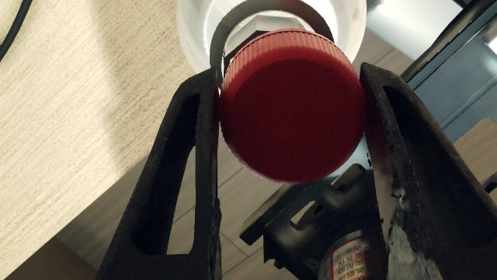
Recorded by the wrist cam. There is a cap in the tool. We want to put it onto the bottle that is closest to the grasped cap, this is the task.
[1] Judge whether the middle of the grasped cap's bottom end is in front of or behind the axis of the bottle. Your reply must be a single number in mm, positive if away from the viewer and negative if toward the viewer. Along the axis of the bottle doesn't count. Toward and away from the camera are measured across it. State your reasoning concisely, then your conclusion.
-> Leading end at [289, 95], bottle at [273, 80]
Gap along the axis ≈ 6.7 mm
Pushed straight on, it lands at [287, 84]
Its miss has a component of 5.5 px away from the viewer
Scale that way ≈ 3.94 px/mm
Offset = 5.5 / 3.94 = 1.4 mm
So: 1.4
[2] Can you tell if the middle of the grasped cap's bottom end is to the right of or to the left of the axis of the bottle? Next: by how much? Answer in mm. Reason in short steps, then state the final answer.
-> Leading end at [289, 95], bottle at [273, 80]
Gap along the axis ≈ 6.7 mm
Pushed straight on, it lands at [287, 84]
Its miss has a component of 14.1 px to the right
Scale that way ≈ 4.22 px/mm
Offset = 14.1 / 4.22 = 3.3 mm
So: 3.3 mm right
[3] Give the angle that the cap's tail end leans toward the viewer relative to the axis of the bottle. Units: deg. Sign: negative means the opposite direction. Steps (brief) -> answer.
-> If it were straight, the cap would be seen about 23° from end-on
It's seen about 19° from end-on
Its tail end leans 23 - 19 = 4° toward the viewer, so its leading end points away from the viewer
So: 4
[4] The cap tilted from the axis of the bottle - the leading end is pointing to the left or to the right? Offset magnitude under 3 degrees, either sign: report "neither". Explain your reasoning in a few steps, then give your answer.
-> Leading end at [289, 95]
10 mm back along its center line: [291, 110]
If it were straight, that would be at [291, 114]
The difference has a component of 1.0 px to the right
At about 4.76 px/mm, that's 1.0 / 4.76 = 0.2 mm
Its tail end leans asin(0.2 / 10) = 1° that way, so its leading end points to the left
So: neither
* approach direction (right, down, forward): [0.02, -0.46, 0.89]
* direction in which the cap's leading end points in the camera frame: [0.01, -0.39, 0.92]
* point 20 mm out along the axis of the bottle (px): [275, 116]
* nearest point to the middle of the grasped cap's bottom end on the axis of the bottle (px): [273, 91]
